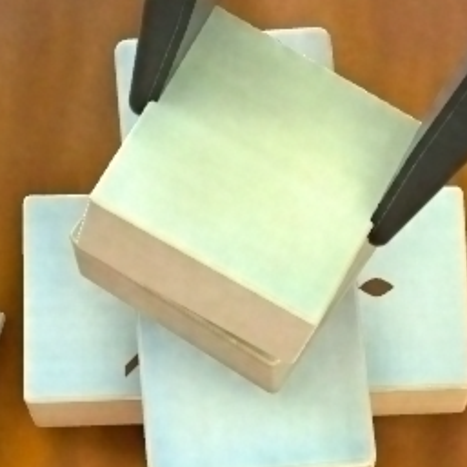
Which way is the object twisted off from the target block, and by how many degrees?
Counterclockwise, 5°
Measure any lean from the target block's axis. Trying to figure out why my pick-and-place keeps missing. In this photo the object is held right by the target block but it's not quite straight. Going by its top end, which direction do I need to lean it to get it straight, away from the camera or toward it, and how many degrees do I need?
Toward the camera, 4°
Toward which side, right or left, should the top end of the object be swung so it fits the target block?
left
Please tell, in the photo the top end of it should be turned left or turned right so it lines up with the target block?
left
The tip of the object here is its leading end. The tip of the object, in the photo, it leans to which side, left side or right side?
left
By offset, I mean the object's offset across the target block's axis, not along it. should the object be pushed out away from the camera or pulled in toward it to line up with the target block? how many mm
pushed out away from the camera, 3.0 mm
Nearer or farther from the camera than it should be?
nearer
